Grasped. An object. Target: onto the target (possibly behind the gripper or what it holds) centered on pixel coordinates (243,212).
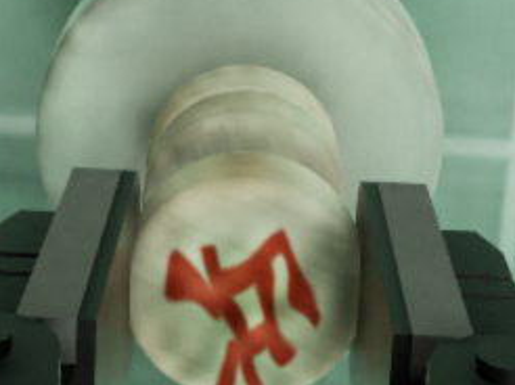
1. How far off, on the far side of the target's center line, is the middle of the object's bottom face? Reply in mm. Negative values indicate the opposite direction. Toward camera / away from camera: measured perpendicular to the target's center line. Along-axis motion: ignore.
-4.5

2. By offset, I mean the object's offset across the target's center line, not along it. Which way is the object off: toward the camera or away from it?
Toward the camera, 4.5 mm.

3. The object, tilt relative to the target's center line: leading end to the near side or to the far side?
Far side

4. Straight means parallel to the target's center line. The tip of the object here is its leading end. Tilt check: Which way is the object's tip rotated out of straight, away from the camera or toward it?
The tip is rotated 3° away from the camera.

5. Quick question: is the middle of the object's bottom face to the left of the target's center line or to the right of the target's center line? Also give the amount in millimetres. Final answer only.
0.4 mm right

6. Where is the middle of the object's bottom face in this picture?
(245, 255)

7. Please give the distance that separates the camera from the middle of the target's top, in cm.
18.1 cm

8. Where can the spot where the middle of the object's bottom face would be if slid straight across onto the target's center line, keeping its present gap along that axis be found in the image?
(240, 292)

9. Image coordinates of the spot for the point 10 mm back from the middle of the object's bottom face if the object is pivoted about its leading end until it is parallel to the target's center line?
(244, 302)
